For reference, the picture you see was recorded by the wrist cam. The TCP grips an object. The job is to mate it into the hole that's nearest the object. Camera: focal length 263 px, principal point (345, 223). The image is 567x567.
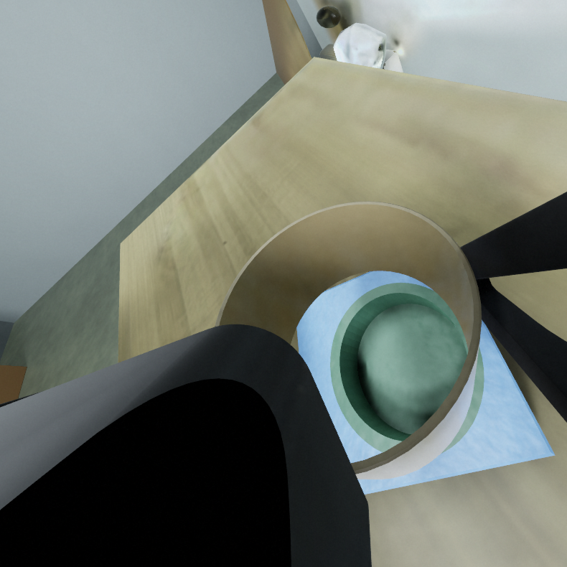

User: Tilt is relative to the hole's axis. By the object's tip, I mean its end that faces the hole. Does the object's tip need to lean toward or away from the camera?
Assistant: It needs to lean toward the camera.
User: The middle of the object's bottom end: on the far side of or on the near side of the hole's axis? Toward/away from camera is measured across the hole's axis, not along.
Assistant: near side
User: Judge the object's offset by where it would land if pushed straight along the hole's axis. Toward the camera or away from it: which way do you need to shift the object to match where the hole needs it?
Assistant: Away
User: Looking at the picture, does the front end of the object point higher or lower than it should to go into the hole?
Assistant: lower
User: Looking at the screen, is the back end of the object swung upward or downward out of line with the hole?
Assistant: upward
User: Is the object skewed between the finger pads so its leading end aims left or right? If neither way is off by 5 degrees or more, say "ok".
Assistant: ok
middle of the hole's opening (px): (397, 357)
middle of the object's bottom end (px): (370, 348)
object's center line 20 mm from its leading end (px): (357, 329)
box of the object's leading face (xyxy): [283, 268, 473, 478]
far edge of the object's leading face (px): (297, 320)
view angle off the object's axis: 23 degrees
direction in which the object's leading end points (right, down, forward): [0.30, 0.67, 0.68]
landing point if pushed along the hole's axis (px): (409, 362)
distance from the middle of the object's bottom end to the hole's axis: 8 mm
